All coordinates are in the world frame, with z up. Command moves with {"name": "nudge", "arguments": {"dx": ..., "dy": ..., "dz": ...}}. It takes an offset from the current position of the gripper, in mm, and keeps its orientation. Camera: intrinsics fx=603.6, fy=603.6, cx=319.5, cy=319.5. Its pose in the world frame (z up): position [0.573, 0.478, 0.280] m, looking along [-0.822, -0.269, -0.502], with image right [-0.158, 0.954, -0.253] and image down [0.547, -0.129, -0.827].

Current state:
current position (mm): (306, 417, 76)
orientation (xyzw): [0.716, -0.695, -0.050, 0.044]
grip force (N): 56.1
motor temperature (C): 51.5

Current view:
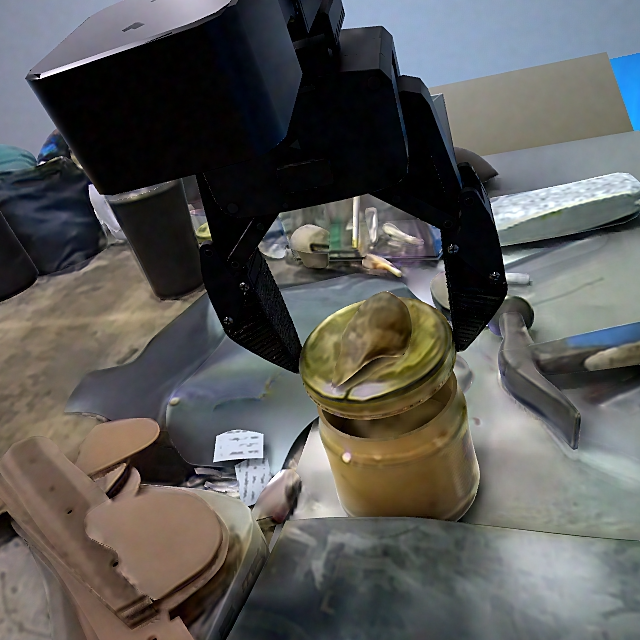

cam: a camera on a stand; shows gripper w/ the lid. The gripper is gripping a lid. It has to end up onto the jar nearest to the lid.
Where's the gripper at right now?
(306, 417, 76)
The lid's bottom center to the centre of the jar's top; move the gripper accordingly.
{"name": "nudge", "arguments": {"dx": 0, "dy": 0, "dz": -21}}
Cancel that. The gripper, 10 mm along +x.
{"name": "nudge", "arguments": {"dx": 10, "dy": 0, "dz": 0}}
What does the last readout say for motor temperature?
51.5 C
